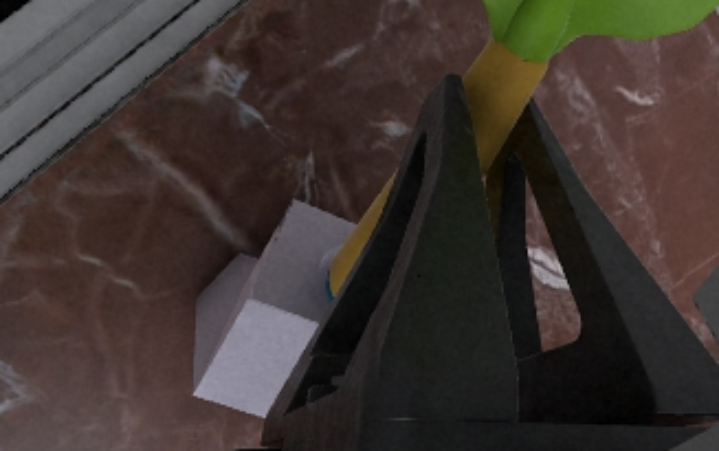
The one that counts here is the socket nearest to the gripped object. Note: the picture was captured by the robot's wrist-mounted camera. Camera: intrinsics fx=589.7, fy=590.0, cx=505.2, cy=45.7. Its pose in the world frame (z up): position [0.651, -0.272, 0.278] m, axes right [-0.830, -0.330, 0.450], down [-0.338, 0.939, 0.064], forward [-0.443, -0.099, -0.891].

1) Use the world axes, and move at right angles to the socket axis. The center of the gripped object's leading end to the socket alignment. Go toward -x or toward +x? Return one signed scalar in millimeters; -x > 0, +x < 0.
+1.1
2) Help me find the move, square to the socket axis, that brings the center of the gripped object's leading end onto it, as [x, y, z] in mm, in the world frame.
[-1.1, -4.5, -7.5]
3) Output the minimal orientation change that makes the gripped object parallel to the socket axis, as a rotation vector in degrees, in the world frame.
[6, -2, -4]
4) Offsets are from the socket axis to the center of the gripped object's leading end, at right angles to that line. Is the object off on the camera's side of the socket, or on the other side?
the camera's side
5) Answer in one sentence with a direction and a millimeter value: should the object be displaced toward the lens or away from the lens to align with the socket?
It should be displaced 8.1 mm away from the lens.
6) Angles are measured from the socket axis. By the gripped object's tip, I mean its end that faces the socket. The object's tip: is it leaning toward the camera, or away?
away
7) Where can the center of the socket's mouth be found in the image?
(359, 279)
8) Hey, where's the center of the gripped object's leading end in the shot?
(366, 288)
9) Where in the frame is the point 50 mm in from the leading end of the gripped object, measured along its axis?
(430, 191)
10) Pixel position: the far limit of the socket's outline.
(378, 253)
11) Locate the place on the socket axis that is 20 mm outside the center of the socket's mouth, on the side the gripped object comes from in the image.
(386, 240)
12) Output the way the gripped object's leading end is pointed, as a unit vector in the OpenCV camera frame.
[-0.46, 0.74, 0.49]
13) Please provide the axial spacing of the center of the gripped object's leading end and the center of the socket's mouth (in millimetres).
7.2 mm
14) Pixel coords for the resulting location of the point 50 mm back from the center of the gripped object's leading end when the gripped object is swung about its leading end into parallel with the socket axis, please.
(441, 180)
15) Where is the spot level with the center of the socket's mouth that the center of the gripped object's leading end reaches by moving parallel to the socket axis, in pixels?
(357, 302)
